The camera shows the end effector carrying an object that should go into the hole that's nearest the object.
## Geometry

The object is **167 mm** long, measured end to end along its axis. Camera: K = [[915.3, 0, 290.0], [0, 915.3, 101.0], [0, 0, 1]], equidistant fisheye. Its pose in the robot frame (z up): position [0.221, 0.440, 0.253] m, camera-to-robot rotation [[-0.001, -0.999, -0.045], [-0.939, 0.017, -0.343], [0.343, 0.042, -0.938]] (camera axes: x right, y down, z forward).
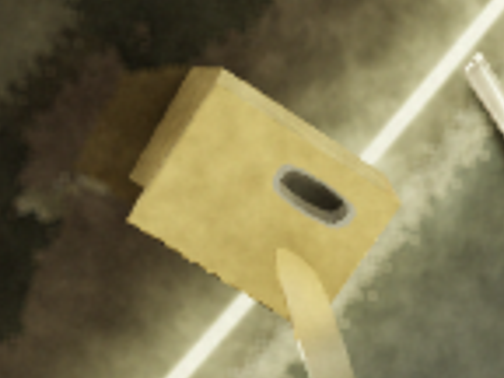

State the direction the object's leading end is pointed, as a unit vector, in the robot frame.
[0.15, -0.28, -0.95]
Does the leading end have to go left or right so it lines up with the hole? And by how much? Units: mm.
right, 7.1 mm
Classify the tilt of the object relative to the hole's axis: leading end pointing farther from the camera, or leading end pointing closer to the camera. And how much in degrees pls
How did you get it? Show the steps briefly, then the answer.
Leading end at (292, 254)
50 mm back along its center line: (309, 347)
If it were straight, that would be at (300, 332)
The difference has a component of 16.4 px farther from the camera
At about 4.85 px/mm, that's 16.4 / 4.85 = 3.4 mm
Its rear end leans asin(3.4 / 50) = 4° that way, so its leading end points closer to the camera
So: closer, 4°
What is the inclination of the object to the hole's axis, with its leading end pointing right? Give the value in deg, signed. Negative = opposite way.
-1
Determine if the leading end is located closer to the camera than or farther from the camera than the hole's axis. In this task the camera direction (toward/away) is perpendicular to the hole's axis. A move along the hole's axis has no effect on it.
farther
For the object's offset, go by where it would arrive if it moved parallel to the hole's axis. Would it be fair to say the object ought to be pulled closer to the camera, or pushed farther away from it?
pulled
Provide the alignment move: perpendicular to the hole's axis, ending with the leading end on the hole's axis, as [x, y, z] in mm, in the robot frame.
[13.5, -4.5, 2.8]
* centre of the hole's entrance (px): (313, 197)
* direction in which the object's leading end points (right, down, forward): [-0.06, -0.19, 0.98]
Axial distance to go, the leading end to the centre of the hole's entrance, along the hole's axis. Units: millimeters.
Hard to tell when looking along the axis: about 0 to 13 mm. A look from the side would help.
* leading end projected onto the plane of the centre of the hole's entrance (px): (292, 252)
